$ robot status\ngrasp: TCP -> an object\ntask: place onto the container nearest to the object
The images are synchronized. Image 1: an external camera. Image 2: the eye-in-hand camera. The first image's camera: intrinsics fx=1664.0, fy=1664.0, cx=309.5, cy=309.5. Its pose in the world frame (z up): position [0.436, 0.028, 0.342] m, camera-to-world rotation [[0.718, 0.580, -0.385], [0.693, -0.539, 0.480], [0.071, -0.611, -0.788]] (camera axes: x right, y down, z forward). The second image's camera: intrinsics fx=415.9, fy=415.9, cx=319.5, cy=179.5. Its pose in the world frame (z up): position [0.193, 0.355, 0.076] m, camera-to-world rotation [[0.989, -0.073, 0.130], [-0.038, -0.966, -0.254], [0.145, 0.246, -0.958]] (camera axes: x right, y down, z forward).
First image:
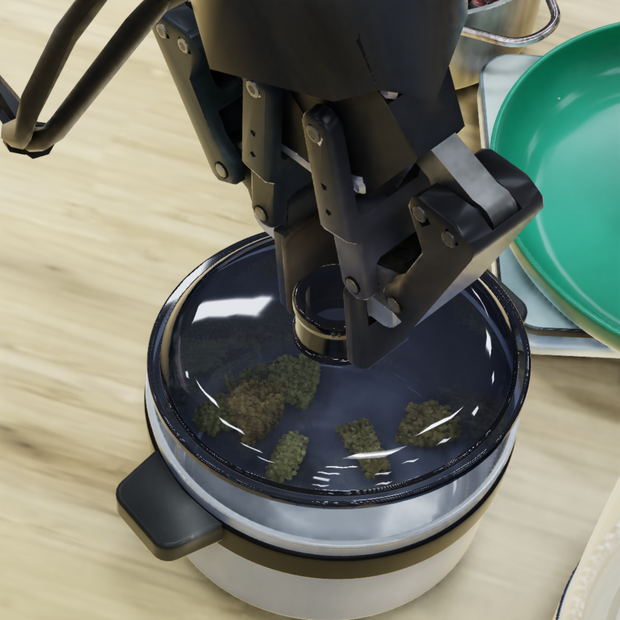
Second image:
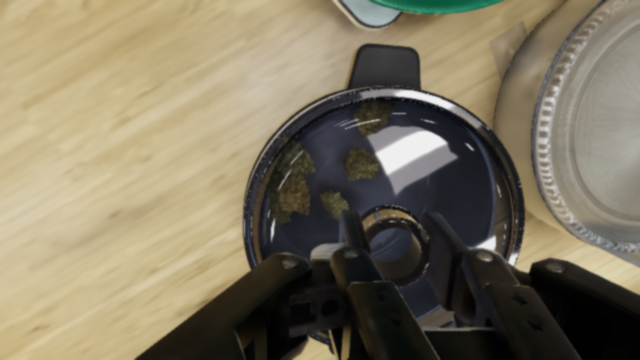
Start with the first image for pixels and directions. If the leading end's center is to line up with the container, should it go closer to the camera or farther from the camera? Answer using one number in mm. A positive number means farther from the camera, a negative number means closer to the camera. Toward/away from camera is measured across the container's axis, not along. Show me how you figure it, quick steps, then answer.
The first image: leading end at (338, 356), container at (334, 381)
The second image: leading end at (382, 228), container at (375, 220)
Let g be the gap along the axis, d the offset away from the first image's camera, and s the offset to the right in the first image
s ≈ 0.2 mm
In the first image it looks 8.4 mm out along the axis: 0.58 g + 0.81 d = 8.4
In the second image it looks 4.9 mm out along the axis: 0.43 g - 0.9 d - 0.01 s = 4.9
Solving: g = 13.2 mm, d = 0.9 mm
So: -0.9
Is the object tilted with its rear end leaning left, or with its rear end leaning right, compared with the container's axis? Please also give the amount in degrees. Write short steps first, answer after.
Leading end at (338, 356)
20 mm back along its center line: (338, 313)
If it were straight, that would be at (343, 318)
The difference has a component of 6.0 px left
At about 3.17 px/mm, that's 6.0 / 3.17 = 1.9 mm
Its rear end leans asin(1.9 / 20) = 5° that way, so its leading end points right
So: left, 5°
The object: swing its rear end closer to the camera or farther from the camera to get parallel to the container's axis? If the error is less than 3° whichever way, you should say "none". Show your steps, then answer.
Leading end at (338, 356)
20 mm back along its center line: (338, 313)
If it were straight, that would be at (343, 318)
The difference has a component of 5.0 px farther from the camera
At about 2.5 px/mm, that's 5.0 / 2.5 = 2.0 mm
Its rear end leans asin(2.0 / 20) = 6° that way, so its leading end points closer to the camera
So: closer
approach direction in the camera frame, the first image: [-0.07, 0.61, 0.79]
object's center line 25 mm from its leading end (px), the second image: (392, 251)
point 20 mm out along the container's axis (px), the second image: (388, 236)
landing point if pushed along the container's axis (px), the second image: (374, 218)
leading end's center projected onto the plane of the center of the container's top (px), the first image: (335, 379)
